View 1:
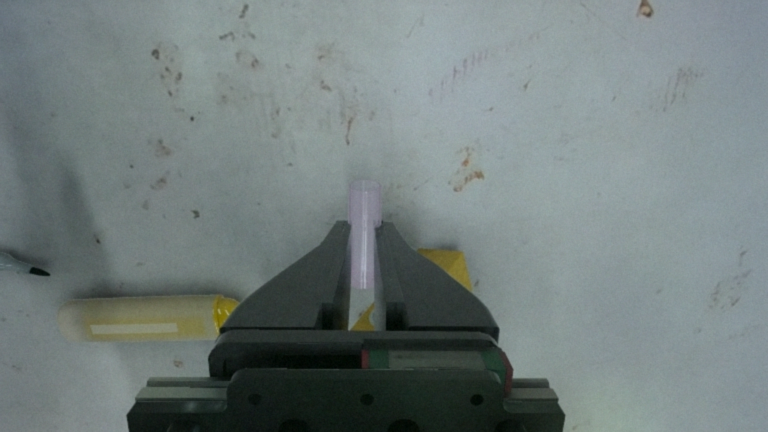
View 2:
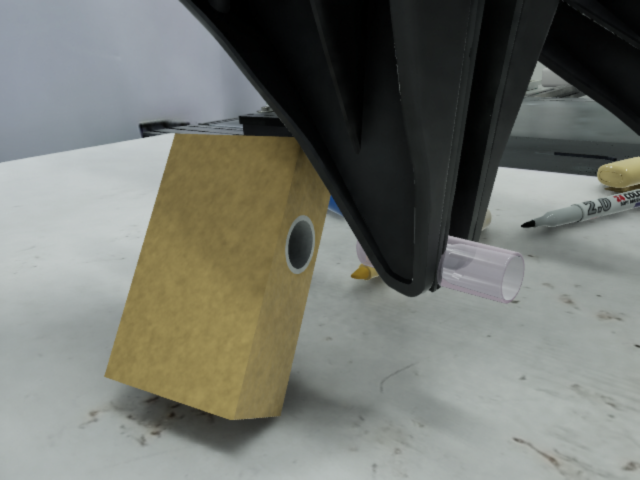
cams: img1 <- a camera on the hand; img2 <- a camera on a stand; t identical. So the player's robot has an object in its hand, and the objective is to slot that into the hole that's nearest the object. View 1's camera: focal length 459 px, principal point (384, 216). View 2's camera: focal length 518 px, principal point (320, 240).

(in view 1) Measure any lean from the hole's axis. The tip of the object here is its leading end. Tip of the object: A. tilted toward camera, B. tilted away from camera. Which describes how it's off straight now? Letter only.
B

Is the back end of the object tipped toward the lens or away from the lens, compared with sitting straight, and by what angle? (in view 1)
Toward the lens, 4°

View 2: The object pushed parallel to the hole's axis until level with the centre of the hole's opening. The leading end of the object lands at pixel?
(308, 234)

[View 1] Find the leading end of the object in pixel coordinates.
(363, 279)

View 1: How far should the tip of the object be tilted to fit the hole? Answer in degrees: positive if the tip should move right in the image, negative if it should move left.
+17°

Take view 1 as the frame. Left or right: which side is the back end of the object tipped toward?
Right

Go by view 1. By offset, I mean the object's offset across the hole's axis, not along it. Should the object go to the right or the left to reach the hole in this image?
The right

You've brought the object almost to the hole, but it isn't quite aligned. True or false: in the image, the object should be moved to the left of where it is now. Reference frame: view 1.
False

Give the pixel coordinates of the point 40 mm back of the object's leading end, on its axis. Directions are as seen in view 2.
(513, 278)

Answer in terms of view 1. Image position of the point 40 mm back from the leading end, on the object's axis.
(365, 185)

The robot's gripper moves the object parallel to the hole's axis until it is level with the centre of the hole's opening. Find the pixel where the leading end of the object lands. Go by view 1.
(377, 318)

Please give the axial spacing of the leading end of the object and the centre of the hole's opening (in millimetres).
19.7 mm

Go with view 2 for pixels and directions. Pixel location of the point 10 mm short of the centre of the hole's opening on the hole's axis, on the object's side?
(332, 249)

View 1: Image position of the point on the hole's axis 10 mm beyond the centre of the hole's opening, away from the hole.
(381, 294)

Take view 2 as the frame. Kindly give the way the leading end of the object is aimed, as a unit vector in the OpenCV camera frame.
[-0.70, -0.20, 0.68]

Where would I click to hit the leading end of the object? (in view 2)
(371, 242)

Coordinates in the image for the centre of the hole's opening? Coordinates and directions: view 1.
(388, 313)

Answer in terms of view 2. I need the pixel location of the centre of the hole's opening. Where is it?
(300, 244)
